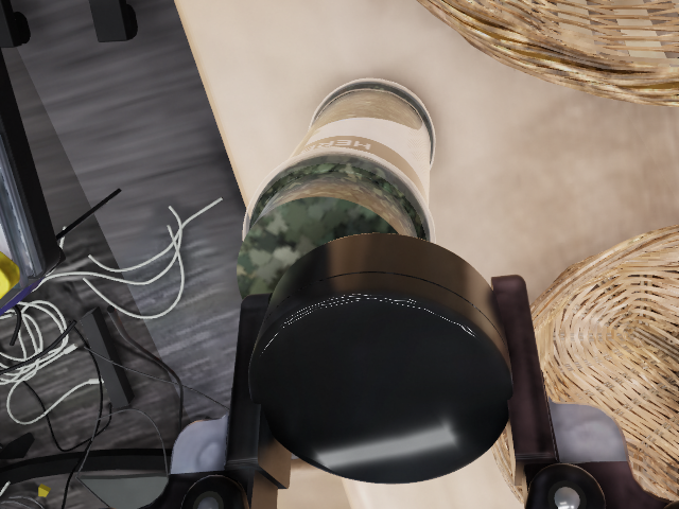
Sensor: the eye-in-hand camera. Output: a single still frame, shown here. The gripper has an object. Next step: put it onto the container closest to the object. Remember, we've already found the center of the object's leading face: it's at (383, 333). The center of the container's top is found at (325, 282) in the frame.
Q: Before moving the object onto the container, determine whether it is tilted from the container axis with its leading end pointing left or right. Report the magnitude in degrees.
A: left, 2.0°
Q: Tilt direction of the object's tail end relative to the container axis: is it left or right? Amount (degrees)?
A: right, 2.0°
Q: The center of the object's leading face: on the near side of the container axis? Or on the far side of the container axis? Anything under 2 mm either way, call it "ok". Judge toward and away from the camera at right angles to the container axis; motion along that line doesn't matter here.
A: far side
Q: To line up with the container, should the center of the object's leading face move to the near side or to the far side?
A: near side
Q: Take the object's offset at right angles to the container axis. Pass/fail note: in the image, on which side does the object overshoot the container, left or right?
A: Right
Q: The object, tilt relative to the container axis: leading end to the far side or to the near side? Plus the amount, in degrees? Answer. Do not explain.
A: near side, 6.9°
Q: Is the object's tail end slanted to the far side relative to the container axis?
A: yes
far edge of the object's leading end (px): (361, 413)
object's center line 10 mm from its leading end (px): (380, 365)
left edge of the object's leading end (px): (268, 309)
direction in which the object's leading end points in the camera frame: [0.12, -0.54, 0.83]
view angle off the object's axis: 39.8°
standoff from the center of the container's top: 11.3 mm
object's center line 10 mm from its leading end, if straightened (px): (380, 360)
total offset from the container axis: 15.1 mm
